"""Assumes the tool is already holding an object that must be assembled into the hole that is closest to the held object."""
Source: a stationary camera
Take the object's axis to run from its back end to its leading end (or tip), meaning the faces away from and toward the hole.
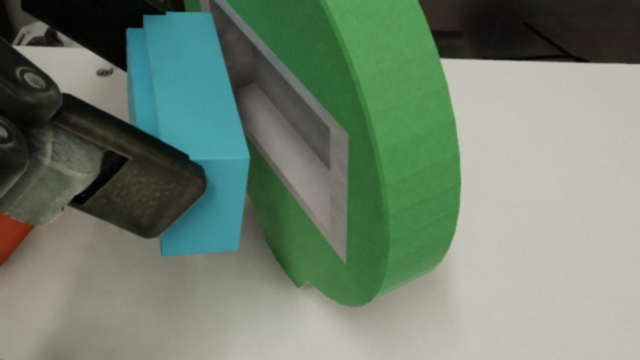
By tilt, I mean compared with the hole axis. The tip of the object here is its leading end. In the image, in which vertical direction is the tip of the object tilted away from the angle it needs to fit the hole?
Down

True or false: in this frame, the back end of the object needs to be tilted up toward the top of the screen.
False

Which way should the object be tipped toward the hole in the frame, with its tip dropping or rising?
rising

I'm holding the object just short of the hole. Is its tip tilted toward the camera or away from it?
Toward the camera.
